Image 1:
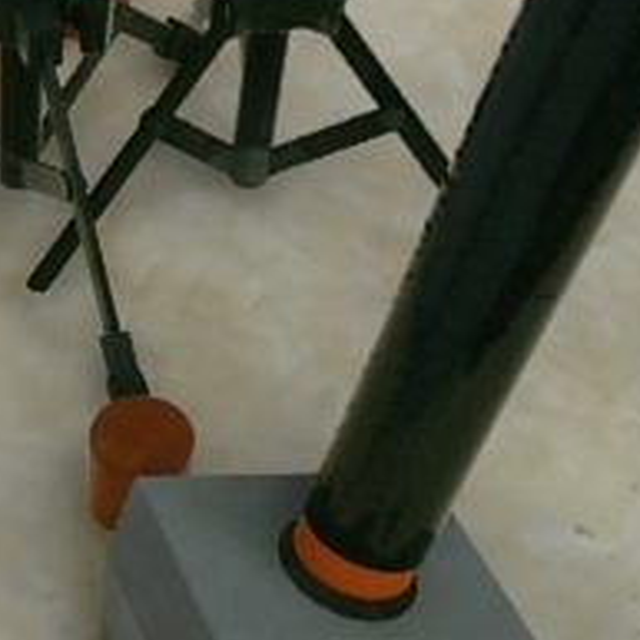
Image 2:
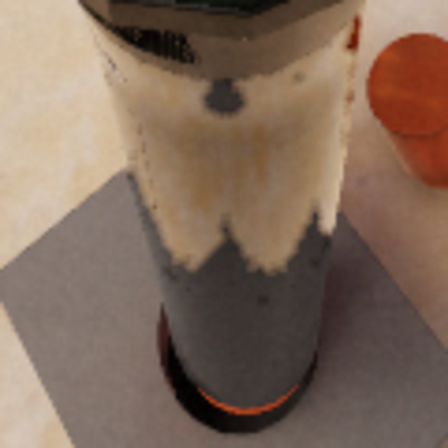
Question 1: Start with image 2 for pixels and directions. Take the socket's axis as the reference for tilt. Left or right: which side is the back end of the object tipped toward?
Right

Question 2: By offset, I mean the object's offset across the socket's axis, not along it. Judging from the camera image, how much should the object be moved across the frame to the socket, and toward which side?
1.7 mm toward the left

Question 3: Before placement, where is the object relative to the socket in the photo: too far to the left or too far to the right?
It's too far to the right.
